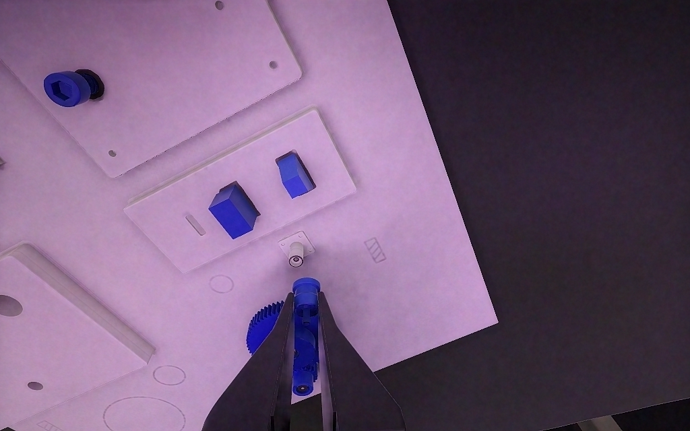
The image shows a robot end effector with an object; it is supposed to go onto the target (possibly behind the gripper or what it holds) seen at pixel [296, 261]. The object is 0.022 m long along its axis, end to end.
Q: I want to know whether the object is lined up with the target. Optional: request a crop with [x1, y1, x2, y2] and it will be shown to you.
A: [250, 220, 370, 340]
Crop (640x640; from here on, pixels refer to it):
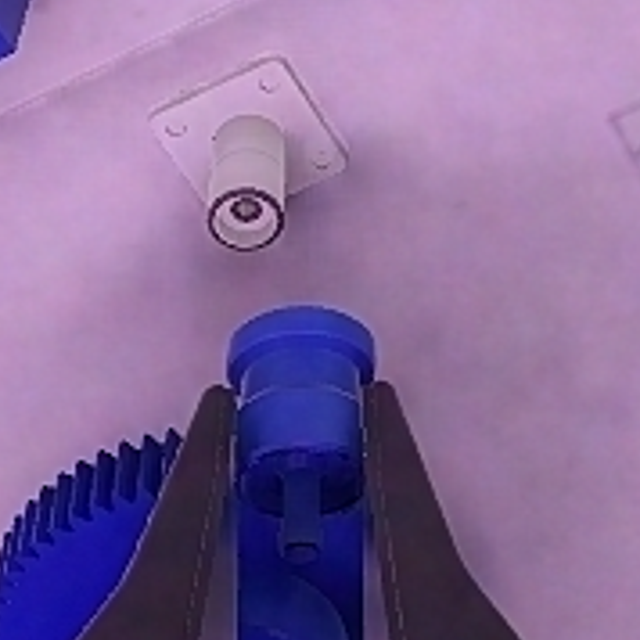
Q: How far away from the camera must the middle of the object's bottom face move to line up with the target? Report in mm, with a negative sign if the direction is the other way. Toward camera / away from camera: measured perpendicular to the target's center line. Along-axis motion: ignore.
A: 1
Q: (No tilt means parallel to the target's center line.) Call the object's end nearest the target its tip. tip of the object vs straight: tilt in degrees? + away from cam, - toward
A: -15°
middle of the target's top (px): (245, 222)
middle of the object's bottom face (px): (301, 346)
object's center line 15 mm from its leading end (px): (301, 481)
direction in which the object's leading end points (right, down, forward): [-0.08, -0.70, 0.71]
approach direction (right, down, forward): [-0.10, -0.48, 0.87]
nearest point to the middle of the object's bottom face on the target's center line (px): (240, 351)
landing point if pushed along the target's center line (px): (301, 218)
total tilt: 15°
